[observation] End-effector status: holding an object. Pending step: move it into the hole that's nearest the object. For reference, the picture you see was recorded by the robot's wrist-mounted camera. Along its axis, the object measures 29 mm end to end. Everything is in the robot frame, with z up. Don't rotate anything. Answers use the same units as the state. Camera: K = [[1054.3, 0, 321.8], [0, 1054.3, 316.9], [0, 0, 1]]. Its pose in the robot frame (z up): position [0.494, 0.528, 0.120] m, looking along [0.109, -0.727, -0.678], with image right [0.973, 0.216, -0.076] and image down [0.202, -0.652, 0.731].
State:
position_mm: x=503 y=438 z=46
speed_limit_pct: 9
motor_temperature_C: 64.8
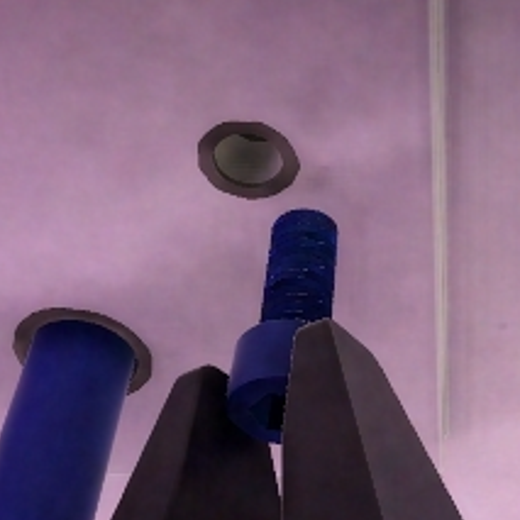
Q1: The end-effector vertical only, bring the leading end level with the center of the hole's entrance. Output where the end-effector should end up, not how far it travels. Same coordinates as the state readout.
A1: x=503 y=438 z=38
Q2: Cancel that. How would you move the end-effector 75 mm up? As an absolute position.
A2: x=503 y=438 z=121
